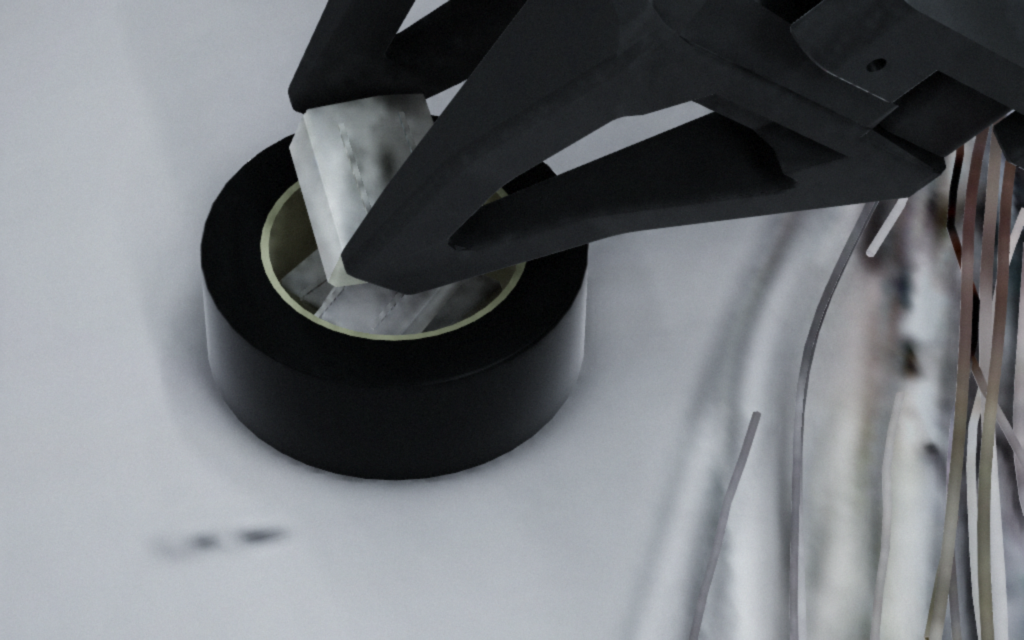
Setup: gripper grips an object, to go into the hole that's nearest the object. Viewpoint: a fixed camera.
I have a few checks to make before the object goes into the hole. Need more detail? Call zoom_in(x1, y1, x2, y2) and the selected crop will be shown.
zoom_in(140, 0, 610, 470)
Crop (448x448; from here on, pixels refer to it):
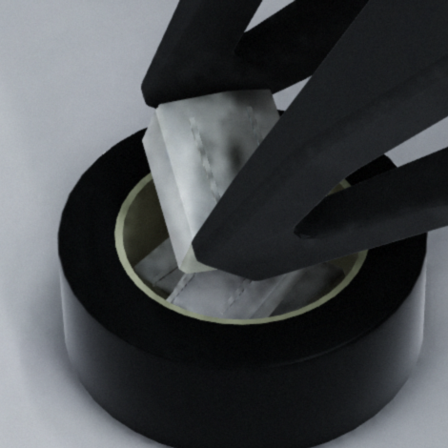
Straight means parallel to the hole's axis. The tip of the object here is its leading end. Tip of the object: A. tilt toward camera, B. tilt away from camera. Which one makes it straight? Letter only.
A
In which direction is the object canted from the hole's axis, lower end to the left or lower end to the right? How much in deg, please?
17.2° left
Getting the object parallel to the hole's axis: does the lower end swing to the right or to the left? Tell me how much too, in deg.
17.2° right
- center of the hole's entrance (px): (242, 230)
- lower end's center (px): (217, 194)
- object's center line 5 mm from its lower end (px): (226, 174)
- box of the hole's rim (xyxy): [122, 148, 362, 318]
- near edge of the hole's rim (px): (245, 319)
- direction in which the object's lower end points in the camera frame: [-0.31, 0.57, 0.76]
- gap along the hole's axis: 0.009 m
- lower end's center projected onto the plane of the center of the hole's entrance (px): (218, 234)
